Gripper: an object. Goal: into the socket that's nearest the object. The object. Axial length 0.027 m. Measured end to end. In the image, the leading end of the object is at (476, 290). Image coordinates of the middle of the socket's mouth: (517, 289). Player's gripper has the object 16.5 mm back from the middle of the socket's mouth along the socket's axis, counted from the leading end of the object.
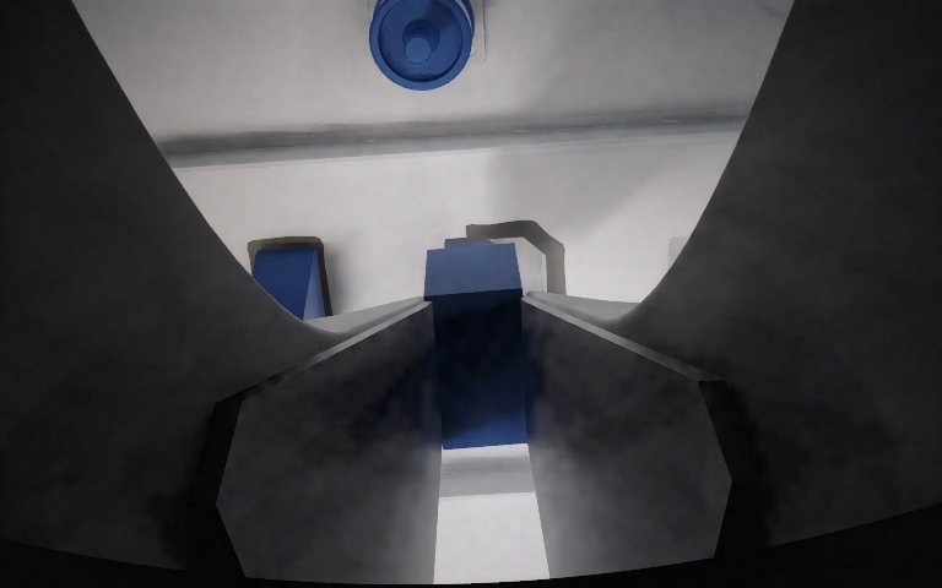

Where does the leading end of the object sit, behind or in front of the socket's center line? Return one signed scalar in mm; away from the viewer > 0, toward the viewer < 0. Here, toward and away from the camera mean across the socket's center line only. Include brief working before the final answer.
Leading end at (476, 290), socket at (517, 289)
Gap along the axis ≈ 16.5 mm
Pushed straight in, it lands at (475, 248)
Its miss has a component of 43.7 px toward the viewer
Scale that way ≈ 5.61 px/mm
Offset = 43.7 / 5.61 = 7.8 mm
Answer: -7.8
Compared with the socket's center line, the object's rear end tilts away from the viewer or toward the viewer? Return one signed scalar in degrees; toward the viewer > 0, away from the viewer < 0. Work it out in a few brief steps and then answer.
If it were straight, the object would be seen about 24° from end-on
It's seen about 22° from end-on
Its rear end leans 24 - 22 = 2° toward the viewer, so its leading end points away from the viewer
Answer: 2
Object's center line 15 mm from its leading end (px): (479, 332)
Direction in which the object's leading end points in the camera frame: [-0.01, -0.38, 0.93]
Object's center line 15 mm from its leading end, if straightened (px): (478, 335)
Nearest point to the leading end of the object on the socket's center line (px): (522, 333)
